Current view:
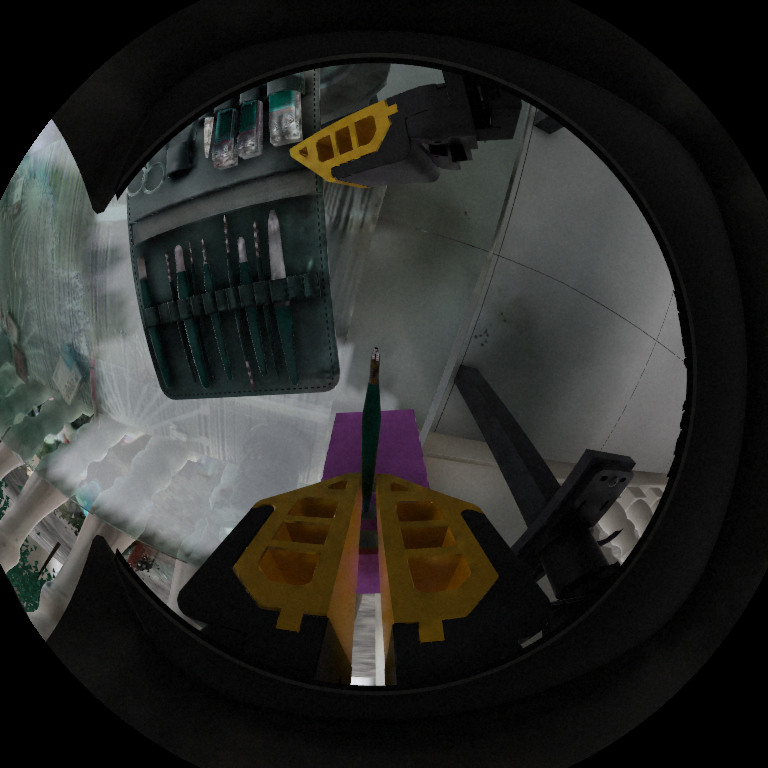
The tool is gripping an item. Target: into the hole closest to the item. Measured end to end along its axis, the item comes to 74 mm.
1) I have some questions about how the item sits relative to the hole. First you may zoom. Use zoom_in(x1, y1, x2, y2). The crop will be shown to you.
zoom_in(310, 450, 420, 560)
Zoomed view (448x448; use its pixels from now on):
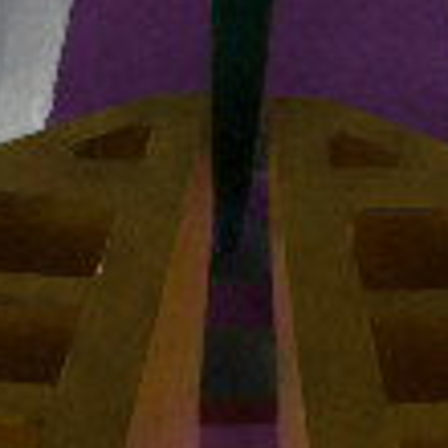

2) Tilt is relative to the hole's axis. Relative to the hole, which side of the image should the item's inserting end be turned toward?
Right

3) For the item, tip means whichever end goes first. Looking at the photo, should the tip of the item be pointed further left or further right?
It should be pointed further right.

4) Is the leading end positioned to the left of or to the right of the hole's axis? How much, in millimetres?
0 mm

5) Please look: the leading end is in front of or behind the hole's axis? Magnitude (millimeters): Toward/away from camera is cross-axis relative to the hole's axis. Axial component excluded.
2 mm in front

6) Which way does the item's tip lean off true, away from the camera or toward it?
Away

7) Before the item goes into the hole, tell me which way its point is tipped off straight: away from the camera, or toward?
Away

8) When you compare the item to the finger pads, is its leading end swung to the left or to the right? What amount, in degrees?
3° left
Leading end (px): [227, 250]
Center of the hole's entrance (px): [232, 249]
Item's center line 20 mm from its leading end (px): [234, 146]
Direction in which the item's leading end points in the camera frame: [-0.08, 0.78, 0.63]
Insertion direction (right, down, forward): [0.05, 0.90, 0.43]
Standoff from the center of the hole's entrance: 2 mm
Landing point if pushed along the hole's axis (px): [229, 263]
